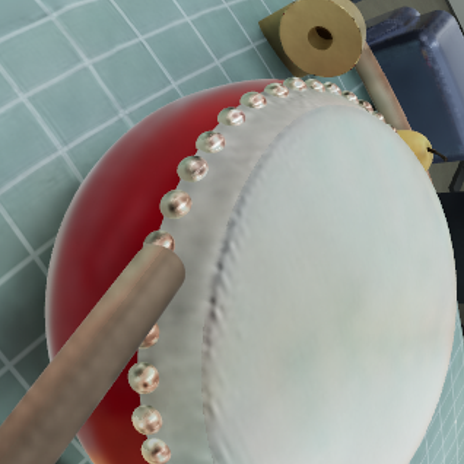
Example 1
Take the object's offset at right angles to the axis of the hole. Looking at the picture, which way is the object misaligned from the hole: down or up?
Down
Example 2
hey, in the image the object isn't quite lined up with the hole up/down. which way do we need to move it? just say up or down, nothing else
up
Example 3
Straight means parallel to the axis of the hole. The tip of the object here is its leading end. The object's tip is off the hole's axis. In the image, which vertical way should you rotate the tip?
Down
